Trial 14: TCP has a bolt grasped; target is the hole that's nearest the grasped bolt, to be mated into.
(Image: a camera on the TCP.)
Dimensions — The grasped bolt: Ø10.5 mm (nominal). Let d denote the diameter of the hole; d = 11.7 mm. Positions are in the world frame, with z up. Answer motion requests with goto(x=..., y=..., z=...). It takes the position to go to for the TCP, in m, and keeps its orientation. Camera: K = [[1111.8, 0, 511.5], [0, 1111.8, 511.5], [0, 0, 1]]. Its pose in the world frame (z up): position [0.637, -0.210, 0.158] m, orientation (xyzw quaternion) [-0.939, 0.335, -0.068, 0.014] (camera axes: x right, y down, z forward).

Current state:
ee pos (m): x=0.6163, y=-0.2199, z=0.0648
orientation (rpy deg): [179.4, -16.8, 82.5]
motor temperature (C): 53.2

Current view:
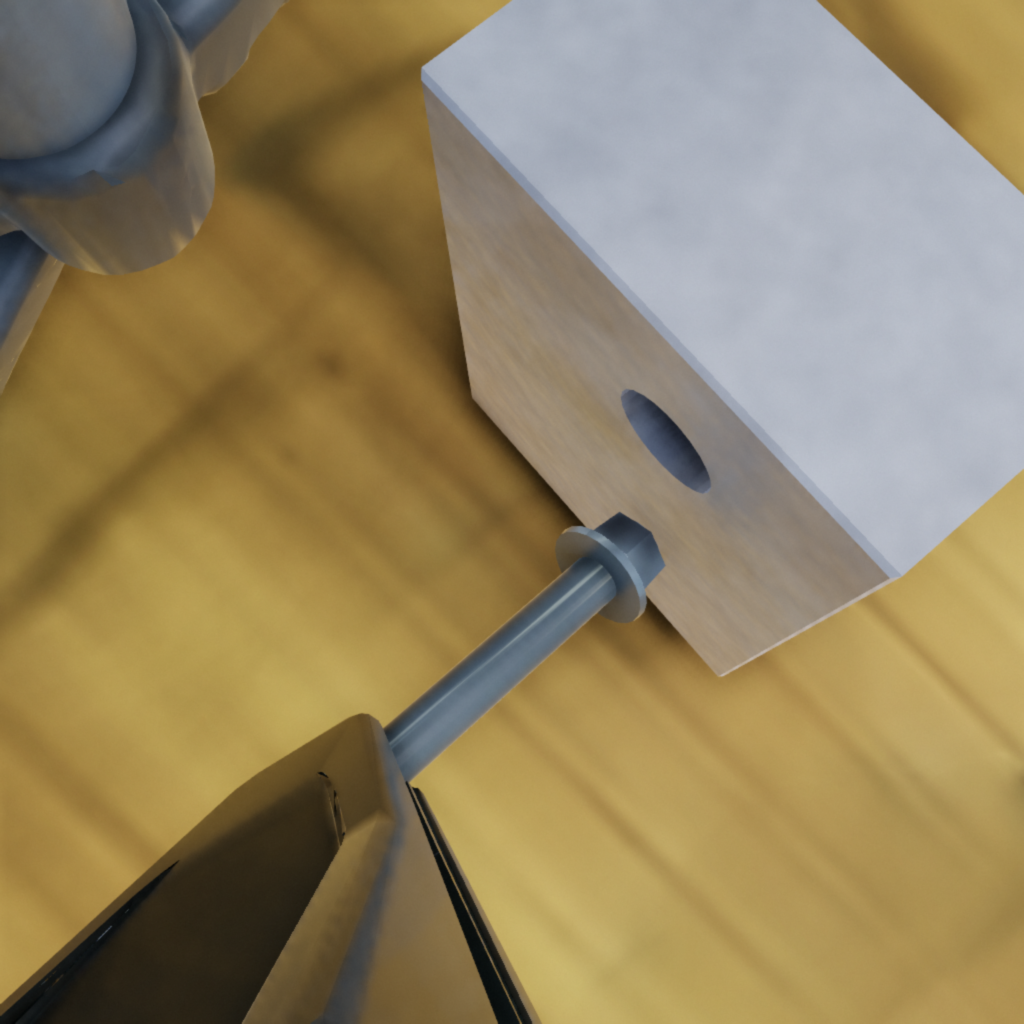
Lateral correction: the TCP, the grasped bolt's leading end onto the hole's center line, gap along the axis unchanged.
goto(x=0.6163, y=-0.2138, z=0.0728)
